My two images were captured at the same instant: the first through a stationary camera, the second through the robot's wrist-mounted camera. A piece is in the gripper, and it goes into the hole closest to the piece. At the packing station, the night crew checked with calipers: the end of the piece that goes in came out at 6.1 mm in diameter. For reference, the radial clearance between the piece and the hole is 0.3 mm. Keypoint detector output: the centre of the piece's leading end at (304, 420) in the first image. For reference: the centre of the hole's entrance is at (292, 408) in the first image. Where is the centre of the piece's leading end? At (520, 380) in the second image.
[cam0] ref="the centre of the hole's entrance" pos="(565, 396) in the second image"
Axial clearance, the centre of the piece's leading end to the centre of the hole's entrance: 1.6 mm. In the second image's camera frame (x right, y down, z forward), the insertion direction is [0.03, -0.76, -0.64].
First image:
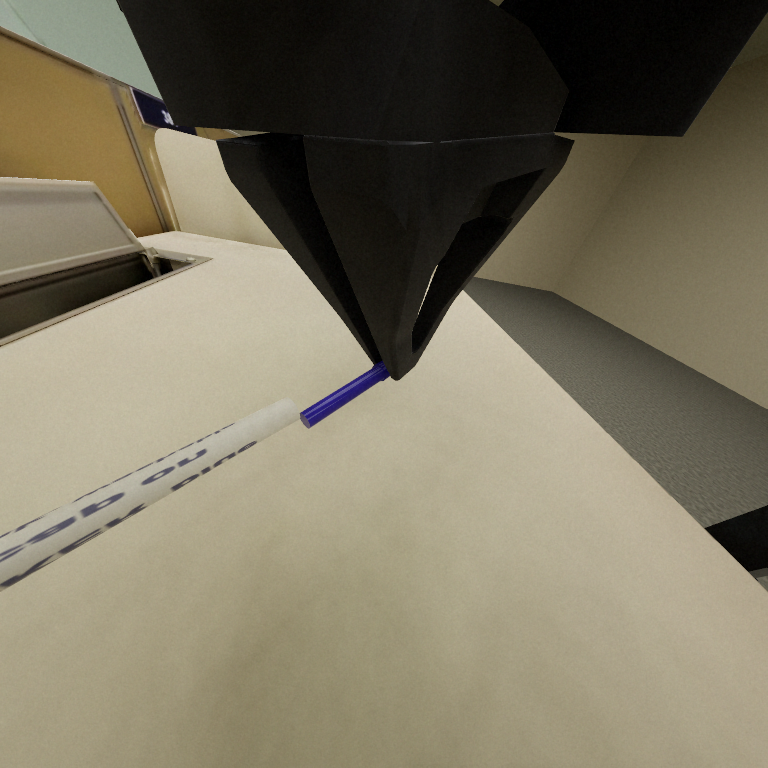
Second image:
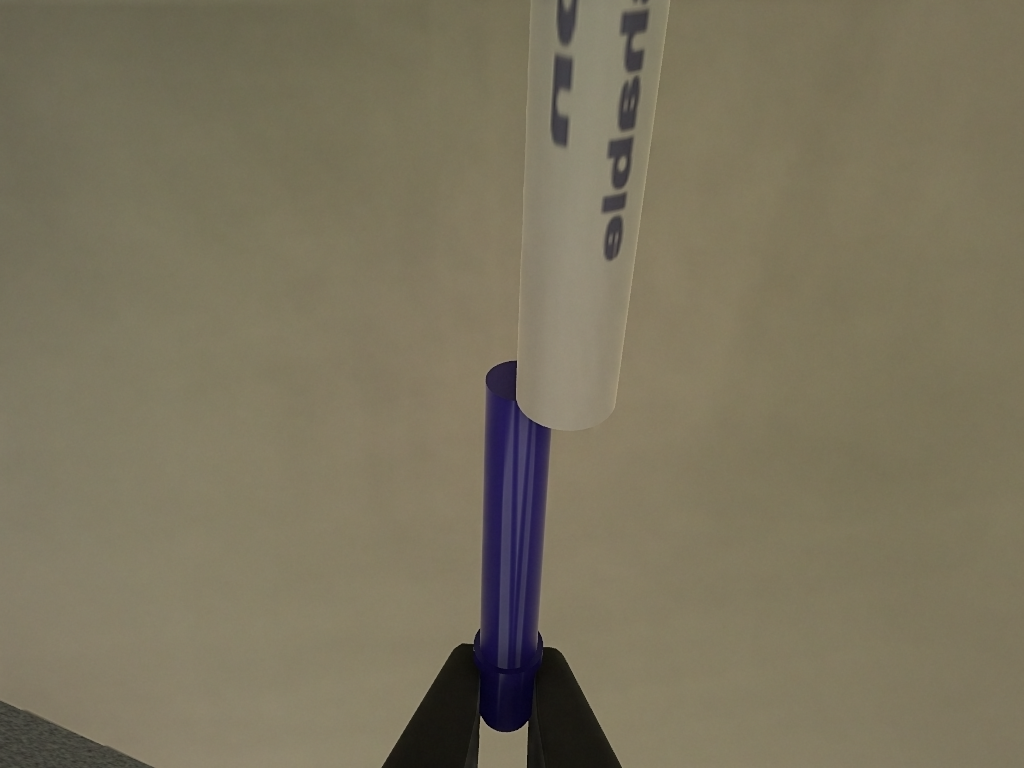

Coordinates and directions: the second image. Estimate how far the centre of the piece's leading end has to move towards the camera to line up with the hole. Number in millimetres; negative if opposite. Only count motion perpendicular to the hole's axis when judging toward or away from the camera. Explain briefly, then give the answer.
The second image: leading end at (520, 380), hole at (565, 396)
The first image: leading end at (304, 420), hole at (292, 408)
Let g be the gap along the axis, d the offset away from the second image's camera, and s the offset to the right in the second image
s ≈ -3.9 mm
In the second image it looks -1.1 mm out along the axis: 0.76 g - 0.65 d - 0.02 s = -1.1
In the first image it looks 5.3 mm across the axis (down is positive): 0.63 d - 0.78 s = 5.3
Solving: g = 1.5 mm, d = 3.6 mm
Answer: 3.6

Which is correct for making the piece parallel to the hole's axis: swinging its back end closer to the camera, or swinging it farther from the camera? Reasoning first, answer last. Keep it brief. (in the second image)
Leading end at (520, 380)
30 mm back along its center line: (510, 606)
If it were straight, that would be at (511, 591)
The difference has a component of 15.1 px closer to the camera
At about 7.73 px/mm, that's 15.1 / 7.73 = 2.0 mm
Its back end leans asin(2.0 / 30) = 4° that way, so its leading end points farther from the camera
Answer: farther
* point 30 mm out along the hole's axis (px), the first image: (359, 373)
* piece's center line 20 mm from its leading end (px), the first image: (350, 391)
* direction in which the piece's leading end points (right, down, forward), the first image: [-0.65, 0.45, -0.62]
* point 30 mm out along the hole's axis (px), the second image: (547, 613)
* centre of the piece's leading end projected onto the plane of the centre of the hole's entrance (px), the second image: (520, 366)
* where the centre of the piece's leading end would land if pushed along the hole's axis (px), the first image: (300, 423)

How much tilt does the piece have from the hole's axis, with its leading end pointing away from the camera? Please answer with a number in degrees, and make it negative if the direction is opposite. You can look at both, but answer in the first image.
3

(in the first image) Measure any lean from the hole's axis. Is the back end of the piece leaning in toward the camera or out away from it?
toward

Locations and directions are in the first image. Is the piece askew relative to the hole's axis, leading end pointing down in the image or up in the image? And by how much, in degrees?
2 deg down
